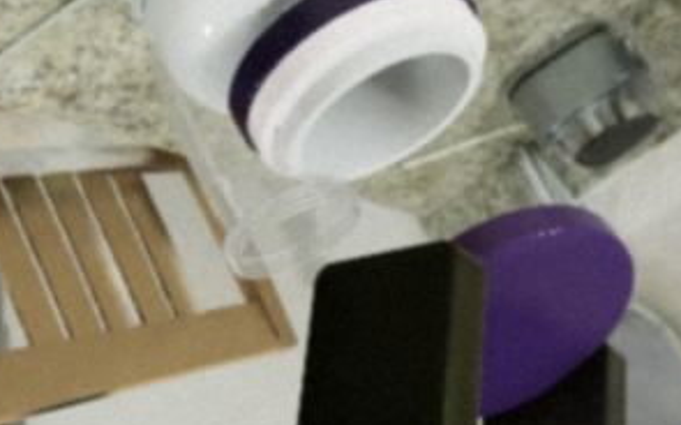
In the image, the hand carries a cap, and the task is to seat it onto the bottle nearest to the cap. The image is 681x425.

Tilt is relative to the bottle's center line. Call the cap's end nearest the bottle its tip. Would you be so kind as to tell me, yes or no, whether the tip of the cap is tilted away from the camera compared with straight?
Yes
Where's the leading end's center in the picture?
x=500, y=308
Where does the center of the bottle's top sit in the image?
x=388, y=119
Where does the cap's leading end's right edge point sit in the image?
x=616, y=237
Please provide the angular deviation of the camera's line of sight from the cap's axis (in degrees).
56.2°
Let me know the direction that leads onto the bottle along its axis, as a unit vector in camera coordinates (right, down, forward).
[-0.50, -0.84, 0.20]
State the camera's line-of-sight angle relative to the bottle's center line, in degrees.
65.7°
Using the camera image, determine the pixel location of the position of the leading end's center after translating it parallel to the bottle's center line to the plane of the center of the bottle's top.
x=388, y=119
